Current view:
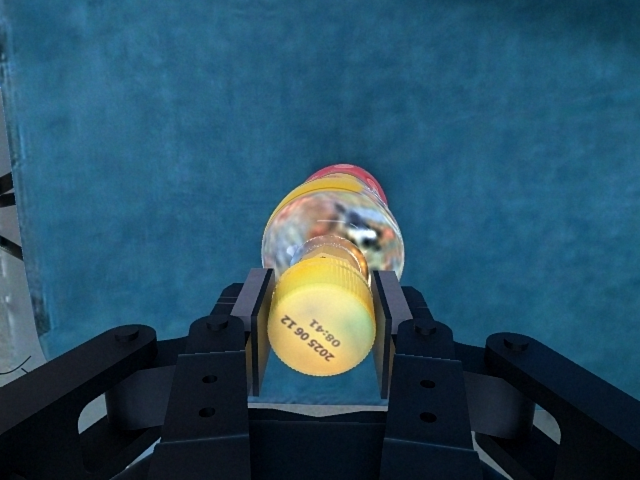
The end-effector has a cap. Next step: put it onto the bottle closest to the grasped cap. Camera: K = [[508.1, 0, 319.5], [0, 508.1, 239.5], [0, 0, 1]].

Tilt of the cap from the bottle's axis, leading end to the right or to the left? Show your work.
Leading end at [322, 303]
10 mm back along its center line: [321, 320]
If it were straight, that would be at [319, 314]
The difference has a component of 3.2 px to the right
At about 3.52 px/mm, that's 3.2 / 3.52 = 0.9 mm
Its tail end leans asin(0.9 / 10) = 5° that way, so its leading end points to the left
Final answer: left
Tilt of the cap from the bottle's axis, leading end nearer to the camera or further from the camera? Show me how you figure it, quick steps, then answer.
If it were straight, the cap would be seen about 19° from end-on
It's seen about 30° from end-on
Its tail end leans 30 - 19 = 11° further from the camera, so its leading end points nearer to the camera
Final answer: nearer
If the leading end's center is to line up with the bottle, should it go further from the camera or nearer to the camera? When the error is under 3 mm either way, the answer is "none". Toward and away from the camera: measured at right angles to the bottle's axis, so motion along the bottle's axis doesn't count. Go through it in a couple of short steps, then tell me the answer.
Leading end at [322, 303], bottle at [326, 285]
Gap along the axis ≈ 34.3 mm
Pushed straight on, it lands at [328, 273]
Its miss has a component of 12.9 px nearer to the camera
Scale that way ≈ 2.6 px/mm
Offset = 12.9 / 2.6 = 5.0 mm
Final answer: further
